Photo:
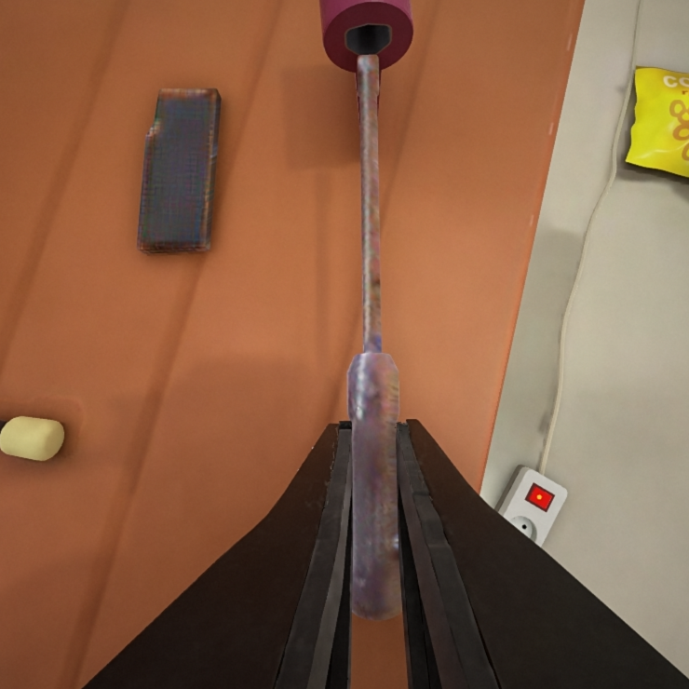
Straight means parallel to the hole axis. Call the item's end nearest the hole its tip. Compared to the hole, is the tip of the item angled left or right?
Right.
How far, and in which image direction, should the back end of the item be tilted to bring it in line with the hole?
4° to the right
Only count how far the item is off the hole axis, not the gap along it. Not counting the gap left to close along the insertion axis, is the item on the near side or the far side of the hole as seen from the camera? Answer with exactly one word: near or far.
far
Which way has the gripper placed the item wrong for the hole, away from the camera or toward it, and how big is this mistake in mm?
Away from the camera, 3 mm.
